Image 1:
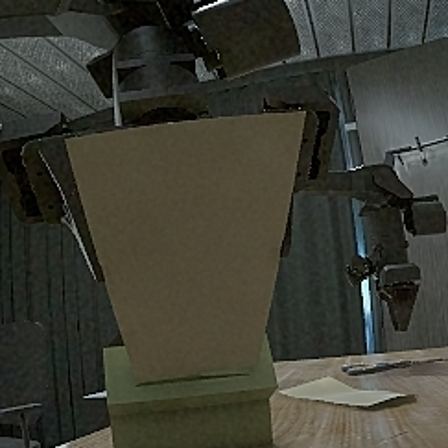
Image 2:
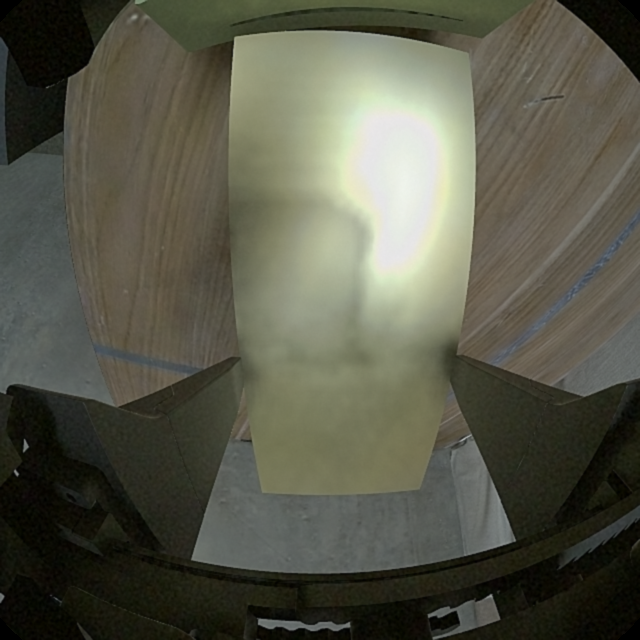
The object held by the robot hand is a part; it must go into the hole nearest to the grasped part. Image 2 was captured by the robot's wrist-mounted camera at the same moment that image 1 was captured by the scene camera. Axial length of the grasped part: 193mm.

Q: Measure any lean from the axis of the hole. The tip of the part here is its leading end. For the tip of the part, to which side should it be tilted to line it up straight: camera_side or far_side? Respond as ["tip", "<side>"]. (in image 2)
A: ["tip", "camera_side"]
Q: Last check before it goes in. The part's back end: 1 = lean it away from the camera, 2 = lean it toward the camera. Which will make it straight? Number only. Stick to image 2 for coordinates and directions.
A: 1
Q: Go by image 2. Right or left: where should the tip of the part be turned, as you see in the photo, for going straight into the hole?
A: left
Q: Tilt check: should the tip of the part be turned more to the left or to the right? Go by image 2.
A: left
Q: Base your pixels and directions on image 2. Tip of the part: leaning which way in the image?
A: Right
